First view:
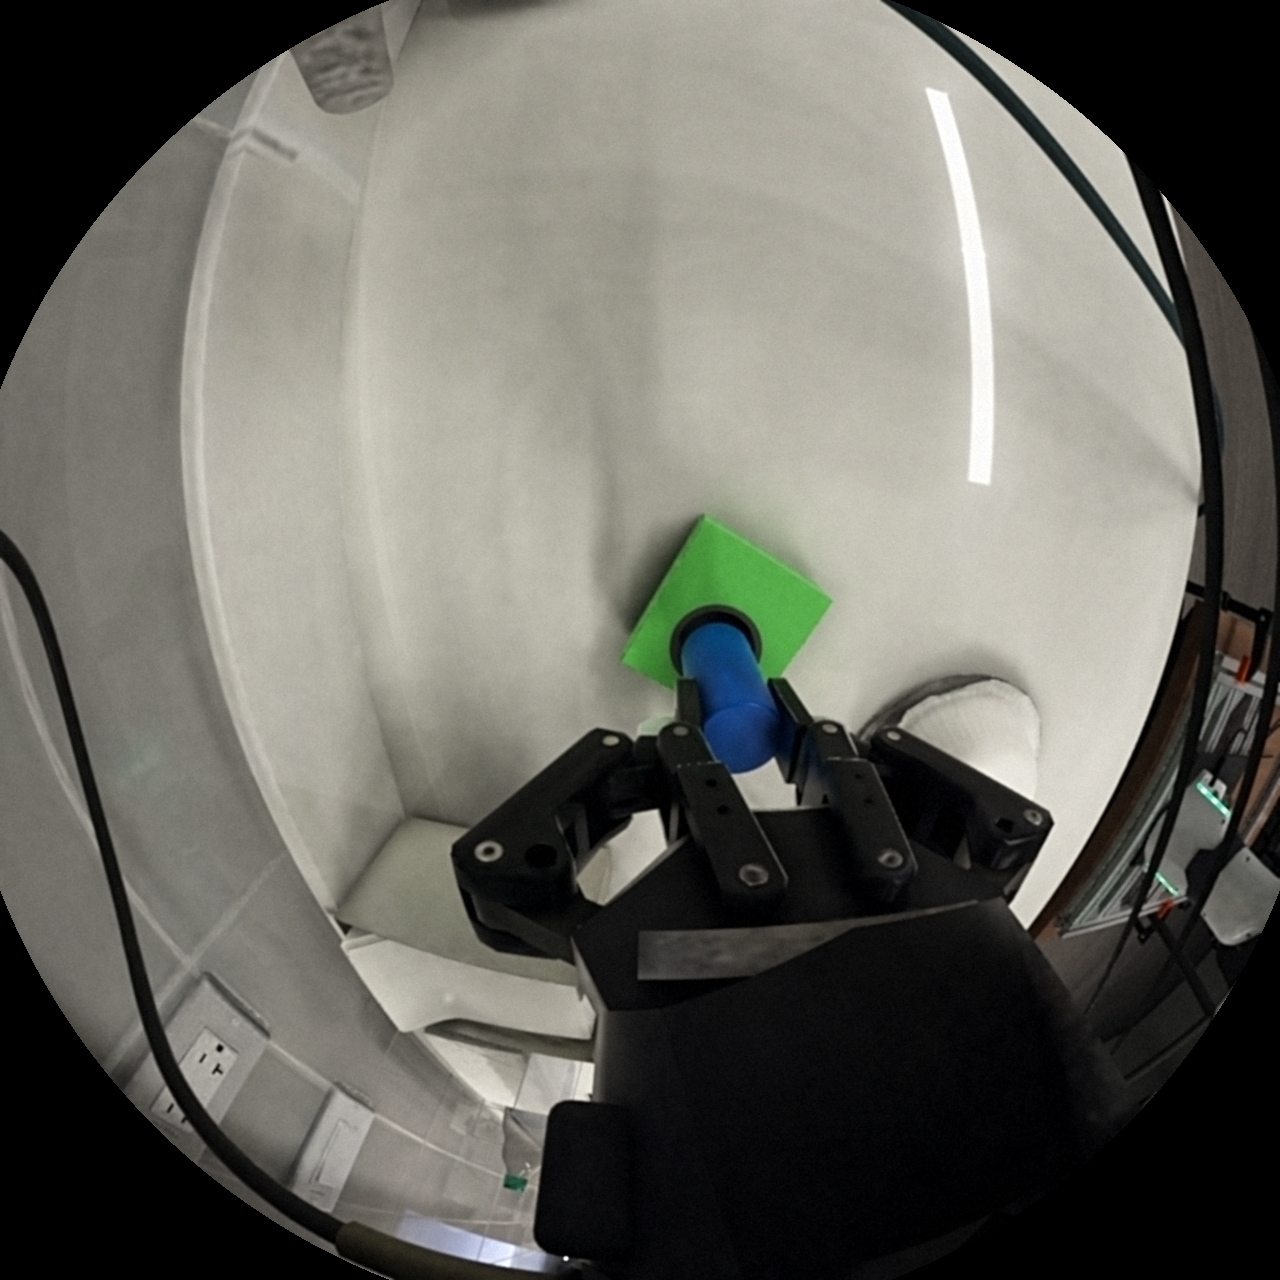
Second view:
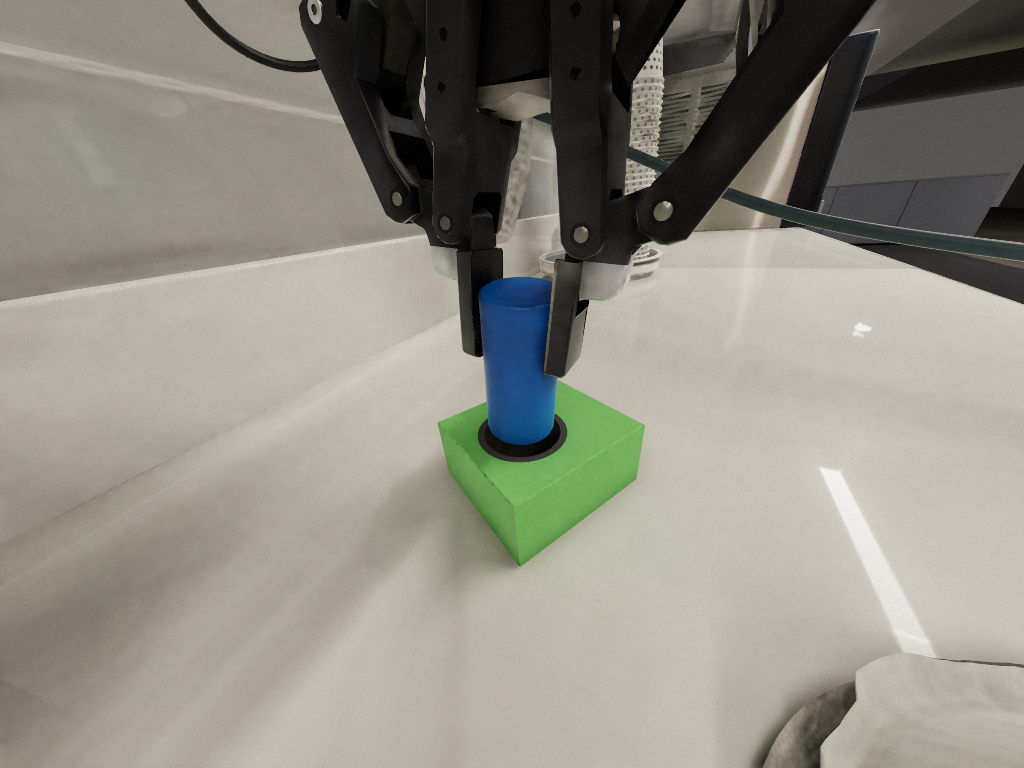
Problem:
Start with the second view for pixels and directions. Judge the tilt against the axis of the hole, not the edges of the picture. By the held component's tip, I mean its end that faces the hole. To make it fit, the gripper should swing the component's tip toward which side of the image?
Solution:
Right
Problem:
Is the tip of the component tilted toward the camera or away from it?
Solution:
away
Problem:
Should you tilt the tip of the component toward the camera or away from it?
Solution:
toward
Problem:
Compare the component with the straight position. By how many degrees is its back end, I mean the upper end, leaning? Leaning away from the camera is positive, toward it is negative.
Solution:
-8°
